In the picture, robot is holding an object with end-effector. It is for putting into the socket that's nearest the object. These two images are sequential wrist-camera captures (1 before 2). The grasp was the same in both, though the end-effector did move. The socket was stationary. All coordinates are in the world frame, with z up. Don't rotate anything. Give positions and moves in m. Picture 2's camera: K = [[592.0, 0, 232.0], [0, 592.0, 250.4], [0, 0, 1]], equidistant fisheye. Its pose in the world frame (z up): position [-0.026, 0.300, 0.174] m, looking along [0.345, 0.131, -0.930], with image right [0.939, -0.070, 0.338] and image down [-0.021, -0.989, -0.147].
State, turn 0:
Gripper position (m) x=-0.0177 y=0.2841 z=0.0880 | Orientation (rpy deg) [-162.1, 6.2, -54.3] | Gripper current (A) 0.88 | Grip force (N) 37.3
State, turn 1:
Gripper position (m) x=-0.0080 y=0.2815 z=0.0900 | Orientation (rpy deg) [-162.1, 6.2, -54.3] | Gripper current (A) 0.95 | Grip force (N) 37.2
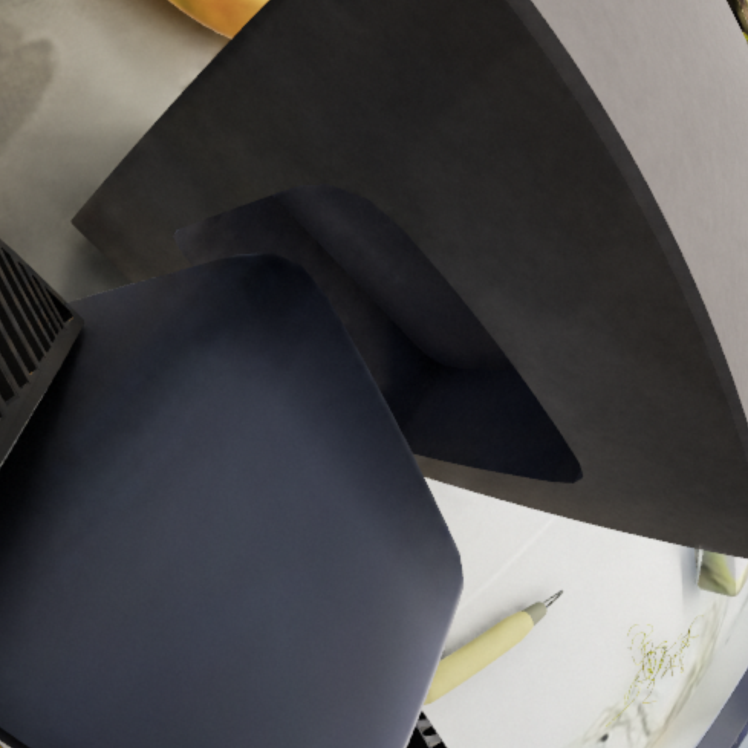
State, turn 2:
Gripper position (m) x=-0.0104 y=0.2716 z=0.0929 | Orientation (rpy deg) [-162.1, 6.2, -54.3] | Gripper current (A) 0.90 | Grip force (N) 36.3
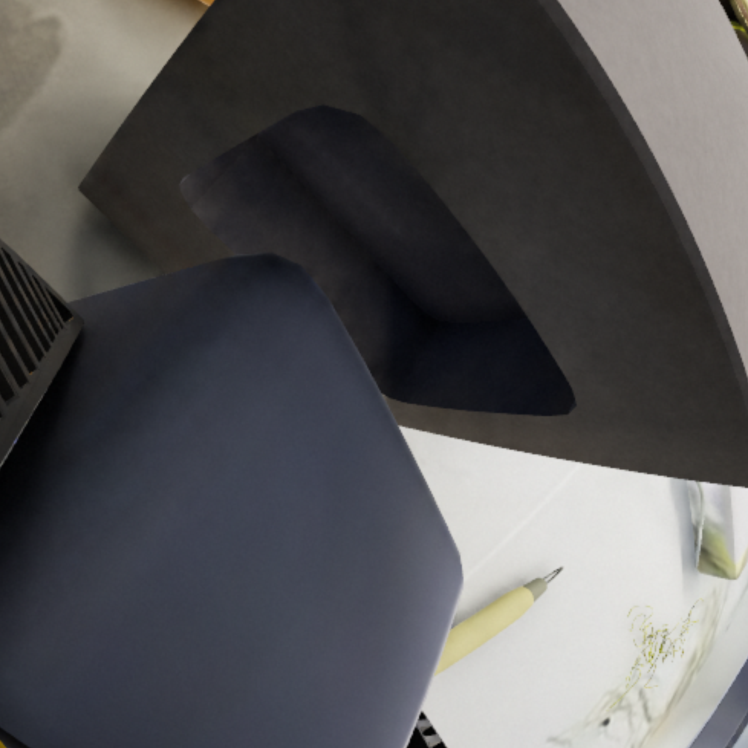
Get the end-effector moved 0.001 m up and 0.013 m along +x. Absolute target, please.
x=0.0026 y=0.2716 z=0.0939
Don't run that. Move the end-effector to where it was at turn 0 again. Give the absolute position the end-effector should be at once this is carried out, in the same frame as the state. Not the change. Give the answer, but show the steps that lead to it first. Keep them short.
Now at x=-0.0104 y=0.2716 z=0.0929
Move by x=-0.0073 y=0.0125 z=-0.0049
x: -0.0104 - 0.0073 = -0.0177
y: 0.2716 + 0.0125 = 0.2841
z: 0.0929 - 0.0049 = 0.0880
Answer: x=-0.0177 y=0.2841 z=0.0880
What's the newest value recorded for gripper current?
0.90 A
